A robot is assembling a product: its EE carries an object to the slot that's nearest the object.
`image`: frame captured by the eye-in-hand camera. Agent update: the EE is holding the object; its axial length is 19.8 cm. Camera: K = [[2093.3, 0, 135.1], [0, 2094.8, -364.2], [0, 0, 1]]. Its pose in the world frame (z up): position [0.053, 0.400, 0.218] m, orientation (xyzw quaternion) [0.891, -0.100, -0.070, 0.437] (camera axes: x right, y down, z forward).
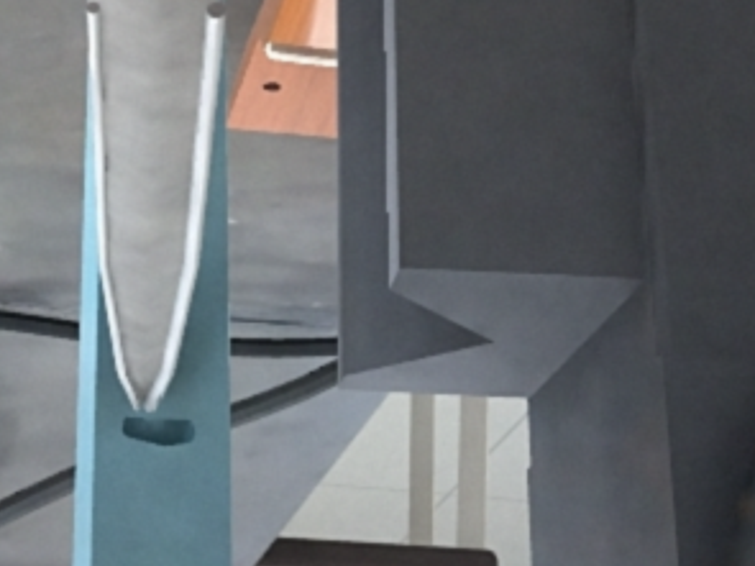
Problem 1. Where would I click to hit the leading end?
(144, 405)

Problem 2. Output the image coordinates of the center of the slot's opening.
(158, 432)

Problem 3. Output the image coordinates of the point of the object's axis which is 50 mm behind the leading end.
(149, 238)

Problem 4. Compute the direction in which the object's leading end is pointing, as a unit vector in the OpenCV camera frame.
[0.00, 0.61, 0.79]

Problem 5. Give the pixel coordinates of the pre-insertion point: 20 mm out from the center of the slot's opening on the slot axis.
(178, 375)

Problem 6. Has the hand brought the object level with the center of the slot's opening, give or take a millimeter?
yes

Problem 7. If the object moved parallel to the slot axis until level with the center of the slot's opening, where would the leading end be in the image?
(144, 407)

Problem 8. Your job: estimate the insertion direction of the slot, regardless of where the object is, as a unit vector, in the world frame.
[-0.33, -0.94, 0.00]

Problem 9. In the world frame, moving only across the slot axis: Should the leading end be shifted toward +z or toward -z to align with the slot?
+z

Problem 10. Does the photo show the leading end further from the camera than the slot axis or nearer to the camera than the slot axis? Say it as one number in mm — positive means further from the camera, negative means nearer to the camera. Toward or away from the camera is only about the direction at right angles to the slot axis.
2.0

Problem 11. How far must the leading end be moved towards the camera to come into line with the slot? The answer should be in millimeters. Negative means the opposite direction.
2.0

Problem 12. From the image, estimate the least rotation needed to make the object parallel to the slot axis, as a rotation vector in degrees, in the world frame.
[0, 0, -5]

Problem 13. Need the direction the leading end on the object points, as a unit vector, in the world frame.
[-0.24, -0.97, 0.00]

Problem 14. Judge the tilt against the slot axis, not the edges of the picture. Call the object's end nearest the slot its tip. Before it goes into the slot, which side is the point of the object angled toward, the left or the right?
It's angled toward the right.

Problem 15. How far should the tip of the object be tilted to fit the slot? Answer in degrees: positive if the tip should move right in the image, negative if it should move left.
-5.1°

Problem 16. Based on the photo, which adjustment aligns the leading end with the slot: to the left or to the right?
right
